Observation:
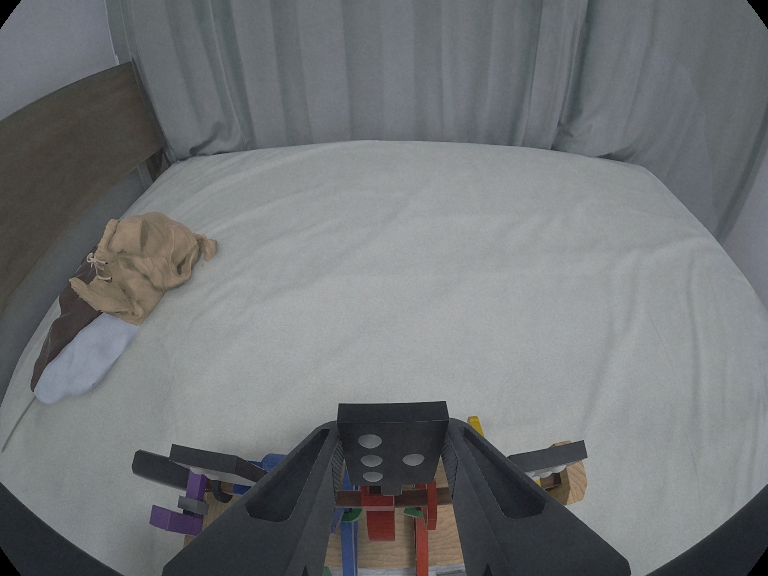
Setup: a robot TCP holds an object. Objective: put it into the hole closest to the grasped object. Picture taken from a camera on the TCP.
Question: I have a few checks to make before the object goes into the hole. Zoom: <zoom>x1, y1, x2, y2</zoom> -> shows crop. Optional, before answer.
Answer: <zoom>350, 440, 450, 540</zoom>
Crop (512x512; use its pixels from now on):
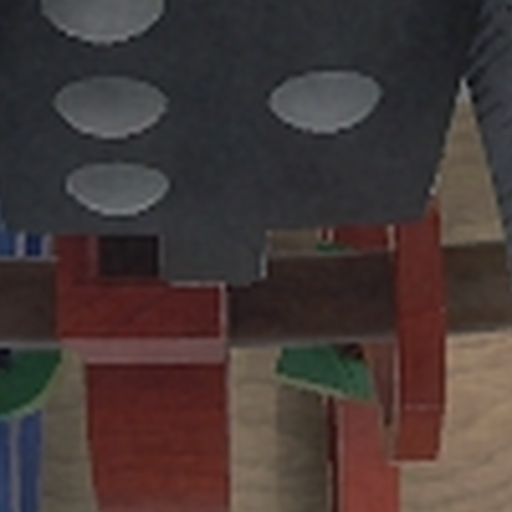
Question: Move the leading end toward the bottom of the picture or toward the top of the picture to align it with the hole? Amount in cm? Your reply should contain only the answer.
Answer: Up, 0.40 cm
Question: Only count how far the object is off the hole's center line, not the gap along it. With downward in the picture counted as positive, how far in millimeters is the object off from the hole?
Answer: +4.0 mm
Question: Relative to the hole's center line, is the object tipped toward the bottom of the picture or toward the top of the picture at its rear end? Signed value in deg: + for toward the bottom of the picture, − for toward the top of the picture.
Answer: -14.2
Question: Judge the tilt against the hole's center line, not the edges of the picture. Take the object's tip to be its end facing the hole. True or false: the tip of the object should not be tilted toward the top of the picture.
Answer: False
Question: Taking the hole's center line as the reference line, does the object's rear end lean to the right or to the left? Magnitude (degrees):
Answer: Right, 1.7°
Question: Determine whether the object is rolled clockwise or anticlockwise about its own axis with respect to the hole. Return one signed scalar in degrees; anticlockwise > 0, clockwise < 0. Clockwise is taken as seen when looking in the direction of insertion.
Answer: 0.7
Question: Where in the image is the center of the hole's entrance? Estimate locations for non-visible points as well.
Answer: (139, 241)
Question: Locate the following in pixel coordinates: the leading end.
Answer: (211, 267)
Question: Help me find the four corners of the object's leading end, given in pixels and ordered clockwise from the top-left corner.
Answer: (166, 246), (254, 244), (256, 288), (166, 290)
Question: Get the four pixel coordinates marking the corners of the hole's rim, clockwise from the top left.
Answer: (80, 204), (197, 203), (198, 279), (80, 280)
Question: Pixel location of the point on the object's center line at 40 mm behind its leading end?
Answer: (216, 22)
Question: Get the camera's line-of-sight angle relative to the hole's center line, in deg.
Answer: 9.7°
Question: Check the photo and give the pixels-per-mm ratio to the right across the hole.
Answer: 11.7
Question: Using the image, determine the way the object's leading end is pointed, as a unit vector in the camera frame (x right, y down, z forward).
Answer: [0.01, 0.86, 0.51]
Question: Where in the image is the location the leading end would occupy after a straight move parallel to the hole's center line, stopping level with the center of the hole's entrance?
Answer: (213, 284)
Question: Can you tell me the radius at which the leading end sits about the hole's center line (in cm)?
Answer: 0.75 cm
